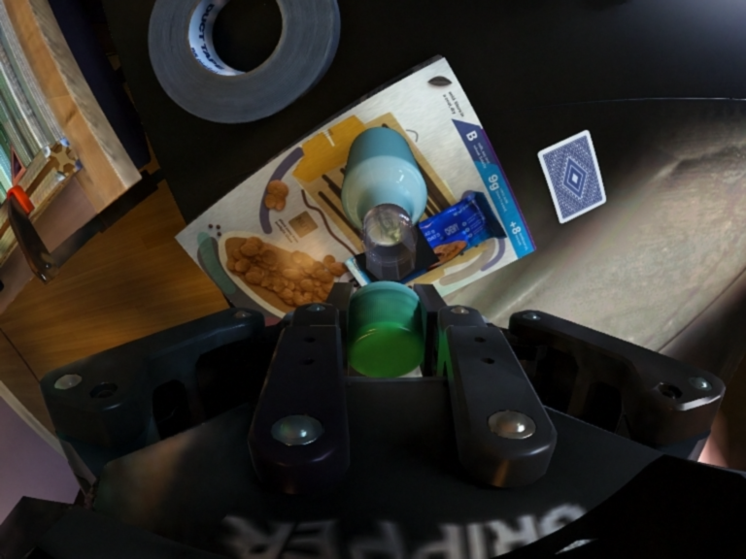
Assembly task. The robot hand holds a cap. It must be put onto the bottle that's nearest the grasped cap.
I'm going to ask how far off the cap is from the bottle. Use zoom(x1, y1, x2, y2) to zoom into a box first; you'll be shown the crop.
zoom(280, 190, 490, 400)
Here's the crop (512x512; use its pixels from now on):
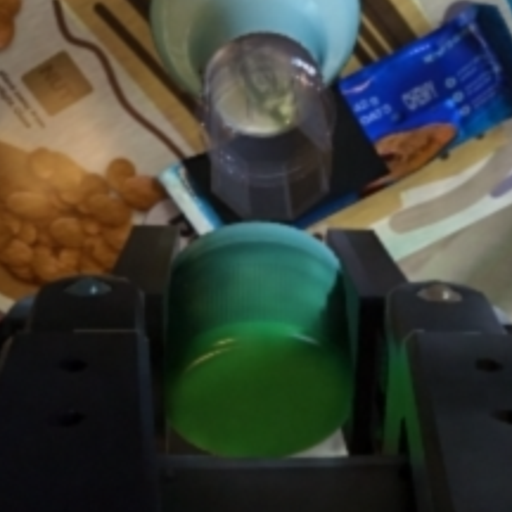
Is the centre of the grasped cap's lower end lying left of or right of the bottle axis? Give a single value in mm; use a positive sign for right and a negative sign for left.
-3.6
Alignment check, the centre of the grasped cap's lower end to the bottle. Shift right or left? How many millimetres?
right, 3.6 mm
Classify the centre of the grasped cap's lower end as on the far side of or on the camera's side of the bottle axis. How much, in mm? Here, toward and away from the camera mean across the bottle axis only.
far side, 3.9 mm
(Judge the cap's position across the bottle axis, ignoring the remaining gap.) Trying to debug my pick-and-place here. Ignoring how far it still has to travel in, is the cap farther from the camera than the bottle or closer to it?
Farther
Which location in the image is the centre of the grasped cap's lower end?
(255,293)
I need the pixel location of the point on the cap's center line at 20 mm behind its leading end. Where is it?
(258,401)
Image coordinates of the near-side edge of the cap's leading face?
(249,220)
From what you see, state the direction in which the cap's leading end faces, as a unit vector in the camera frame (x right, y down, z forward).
[0.00, -0.60, 0.80]
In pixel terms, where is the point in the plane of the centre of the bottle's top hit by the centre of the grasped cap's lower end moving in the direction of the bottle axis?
(250,192)
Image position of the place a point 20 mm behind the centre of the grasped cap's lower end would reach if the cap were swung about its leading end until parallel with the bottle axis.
(259,396)
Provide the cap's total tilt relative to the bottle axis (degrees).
3 degrees
